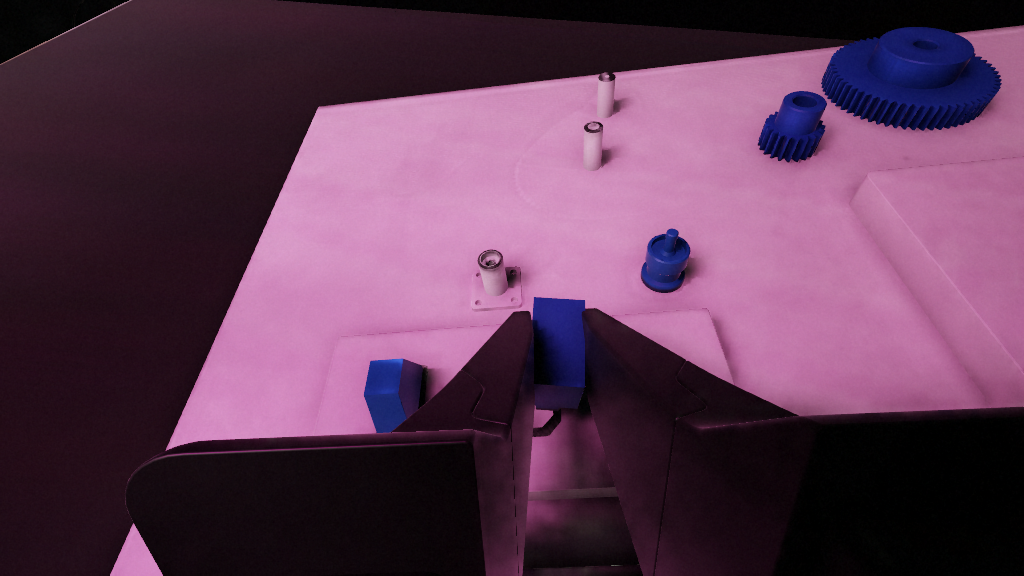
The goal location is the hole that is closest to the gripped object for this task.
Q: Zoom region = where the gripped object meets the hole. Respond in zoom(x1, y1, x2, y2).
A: zoom(440, 280, 650, 490)
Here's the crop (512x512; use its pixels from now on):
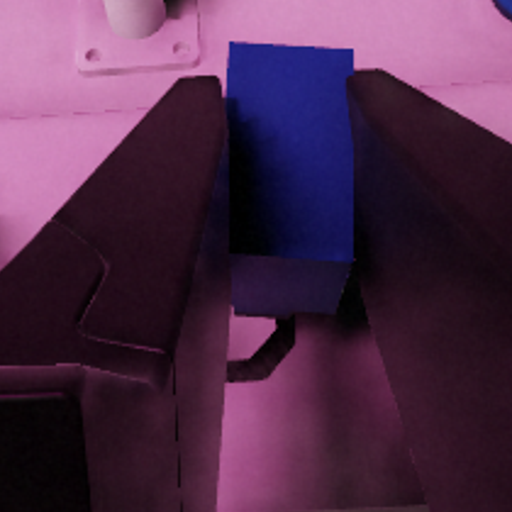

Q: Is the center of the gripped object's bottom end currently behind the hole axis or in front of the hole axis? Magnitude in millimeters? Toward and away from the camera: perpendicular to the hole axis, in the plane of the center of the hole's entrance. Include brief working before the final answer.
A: Bottom at [272, 244], hole at [229, 281]
Gap along the axis ≈ 3.8 mm
Pushed straight in, it lands at [274, 259]
Its miss has a component of 17.3 px away from the viewer
Scale that way ≈ 8.17 px/mm
Offset = 17.3 / 8.17 = 2.1 mm
Answer: 2.1 mm behind

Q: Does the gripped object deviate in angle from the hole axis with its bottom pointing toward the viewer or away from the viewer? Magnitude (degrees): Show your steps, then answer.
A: Bottom at [272, 244]
20 mm back along its center line: [283, 174]
If it were straight, that would be at [264, 152]
The difference has a component of 22.7 px toward the viewer
At about 9.01 px/mm, that's 22.7 / 9.01 = 2.5 mm
Its upper end leans asin(2.5 / 20) = 7° that way, so its bottom points away from the viewer
Answer: 7 deg away

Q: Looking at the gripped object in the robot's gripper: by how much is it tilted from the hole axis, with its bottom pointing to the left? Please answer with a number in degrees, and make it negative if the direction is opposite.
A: +4

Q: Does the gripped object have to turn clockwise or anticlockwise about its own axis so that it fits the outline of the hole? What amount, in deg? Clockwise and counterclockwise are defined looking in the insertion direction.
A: 6 deg anticlockwise

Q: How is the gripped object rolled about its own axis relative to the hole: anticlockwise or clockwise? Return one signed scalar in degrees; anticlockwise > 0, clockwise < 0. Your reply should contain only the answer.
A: -6

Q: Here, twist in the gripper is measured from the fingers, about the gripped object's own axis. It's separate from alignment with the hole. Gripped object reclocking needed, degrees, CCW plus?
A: +7°

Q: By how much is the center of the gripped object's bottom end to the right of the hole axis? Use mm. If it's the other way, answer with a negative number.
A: +5.3

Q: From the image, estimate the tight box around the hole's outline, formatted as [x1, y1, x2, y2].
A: [185, 209, 275, 361]

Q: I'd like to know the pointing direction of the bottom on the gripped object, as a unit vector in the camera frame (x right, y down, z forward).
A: [0.02, 0.51, 0.86]
